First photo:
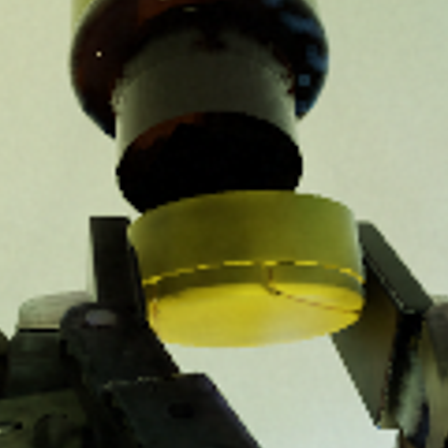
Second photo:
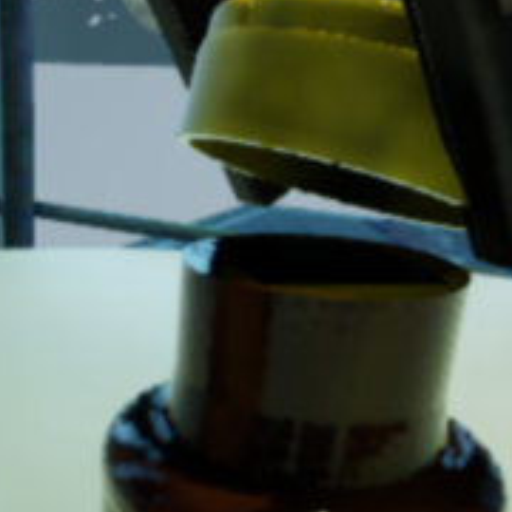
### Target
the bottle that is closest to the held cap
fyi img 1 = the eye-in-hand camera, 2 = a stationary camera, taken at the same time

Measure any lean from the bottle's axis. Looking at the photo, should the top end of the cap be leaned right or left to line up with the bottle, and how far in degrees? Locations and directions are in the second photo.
Left, 12°
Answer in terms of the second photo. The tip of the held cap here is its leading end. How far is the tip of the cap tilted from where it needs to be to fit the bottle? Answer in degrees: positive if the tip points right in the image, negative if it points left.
-12°
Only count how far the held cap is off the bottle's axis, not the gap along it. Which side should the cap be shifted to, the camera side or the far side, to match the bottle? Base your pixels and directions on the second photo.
The camera side, 7.6 mm.
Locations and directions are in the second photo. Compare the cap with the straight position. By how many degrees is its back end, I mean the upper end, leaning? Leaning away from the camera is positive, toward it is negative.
+14°
